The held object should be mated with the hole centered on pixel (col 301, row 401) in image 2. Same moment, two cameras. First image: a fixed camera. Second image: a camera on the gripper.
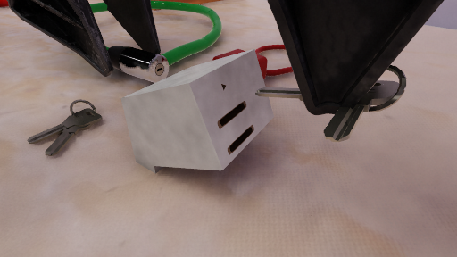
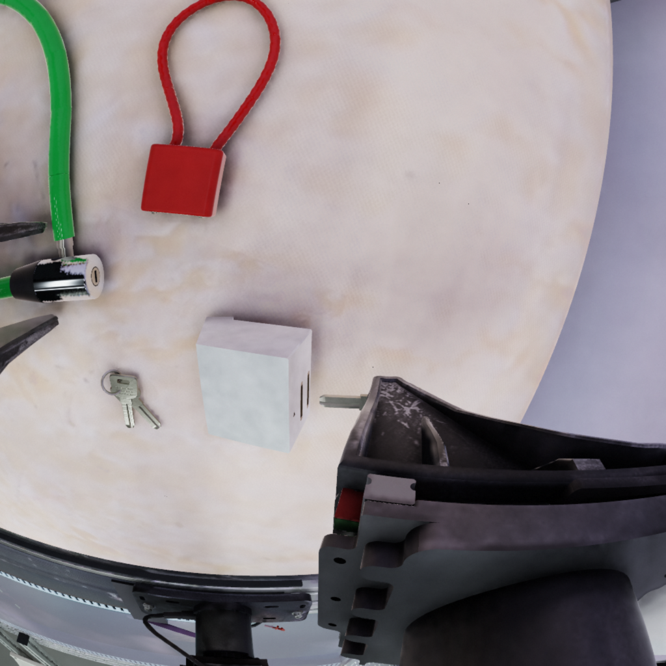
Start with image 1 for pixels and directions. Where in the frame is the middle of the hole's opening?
[233, 113]
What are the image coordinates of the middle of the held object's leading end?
[257, 91]
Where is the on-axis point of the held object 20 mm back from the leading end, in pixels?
[308, 94]
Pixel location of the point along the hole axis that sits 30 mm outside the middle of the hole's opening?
[304, 106]
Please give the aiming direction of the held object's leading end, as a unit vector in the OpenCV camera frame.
[-0.83, -0.11, 0.54]
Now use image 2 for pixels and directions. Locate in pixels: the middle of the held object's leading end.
[319, 400]
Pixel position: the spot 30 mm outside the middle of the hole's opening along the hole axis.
[363, 411]
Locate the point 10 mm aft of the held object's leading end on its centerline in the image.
[341, 401]
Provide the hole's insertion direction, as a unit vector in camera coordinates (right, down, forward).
[-0.98, -0.12, 0.18]
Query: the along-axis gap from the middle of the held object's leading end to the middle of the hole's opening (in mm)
10.1 mm
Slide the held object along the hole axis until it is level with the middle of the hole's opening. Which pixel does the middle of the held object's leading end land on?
[298, 396]
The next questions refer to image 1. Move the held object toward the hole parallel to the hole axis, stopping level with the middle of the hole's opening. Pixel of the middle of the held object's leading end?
[236, 95]
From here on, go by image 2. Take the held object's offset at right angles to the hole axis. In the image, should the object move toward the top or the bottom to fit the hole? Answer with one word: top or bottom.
bottom
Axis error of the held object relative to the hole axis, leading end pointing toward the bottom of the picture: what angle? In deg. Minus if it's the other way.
6.3
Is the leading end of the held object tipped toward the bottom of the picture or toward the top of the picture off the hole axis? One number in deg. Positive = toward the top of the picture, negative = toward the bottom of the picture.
-6.3
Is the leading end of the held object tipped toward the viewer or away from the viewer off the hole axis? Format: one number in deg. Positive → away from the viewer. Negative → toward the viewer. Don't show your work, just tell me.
-8.7
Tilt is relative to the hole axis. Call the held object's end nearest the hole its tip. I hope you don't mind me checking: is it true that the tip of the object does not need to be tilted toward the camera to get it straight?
Yes
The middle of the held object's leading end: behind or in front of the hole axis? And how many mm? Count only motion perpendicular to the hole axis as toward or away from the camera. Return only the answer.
In front, 8.0 mm
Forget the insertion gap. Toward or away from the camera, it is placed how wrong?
Too much toward the camera
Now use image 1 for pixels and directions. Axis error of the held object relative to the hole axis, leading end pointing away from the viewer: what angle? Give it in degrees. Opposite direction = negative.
-4.1
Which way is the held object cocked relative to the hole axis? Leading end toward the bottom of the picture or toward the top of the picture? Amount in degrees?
Up, 9.9°
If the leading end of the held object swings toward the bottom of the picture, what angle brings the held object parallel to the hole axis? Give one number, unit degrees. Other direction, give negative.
9.9
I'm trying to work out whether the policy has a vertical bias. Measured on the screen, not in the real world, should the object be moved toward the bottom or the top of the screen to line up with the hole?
Bottom
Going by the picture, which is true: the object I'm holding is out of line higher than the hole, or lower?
higher
